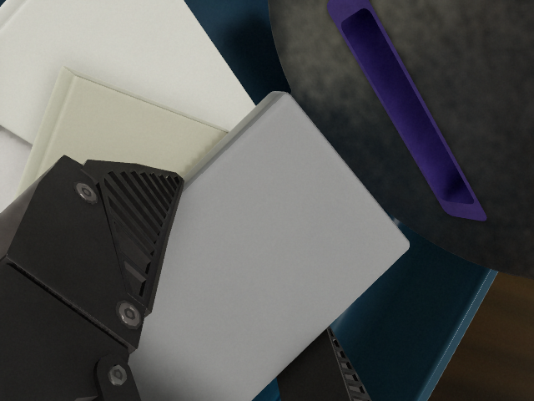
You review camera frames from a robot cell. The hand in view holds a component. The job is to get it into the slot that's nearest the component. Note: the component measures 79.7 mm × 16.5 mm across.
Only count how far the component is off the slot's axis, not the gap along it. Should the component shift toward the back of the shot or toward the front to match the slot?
Toward the front
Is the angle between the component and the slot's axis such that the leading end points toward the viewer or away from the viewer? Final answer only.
toward
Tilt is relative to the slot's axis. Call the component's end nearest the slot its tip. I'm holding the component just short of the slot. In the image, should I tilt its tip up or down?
Down
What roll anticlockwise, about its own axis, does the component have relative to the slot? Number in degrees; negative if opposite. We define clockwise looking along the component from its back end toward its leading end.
-5.3
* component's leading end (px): [348, 171]
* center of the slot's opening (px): [409, 116]
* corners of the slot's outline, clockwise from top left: [338, 23], [366, 5], [476, 205], [441, 200]
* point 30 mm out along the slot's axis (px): [350, 167]
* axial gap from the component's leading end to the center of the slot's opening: 28 mm
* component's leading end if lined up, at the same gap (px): [354, 163]
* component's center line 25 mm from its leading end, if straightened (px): [298, 214]
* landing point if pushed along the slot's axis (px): [399, 126]
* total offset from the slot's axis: 9 mm
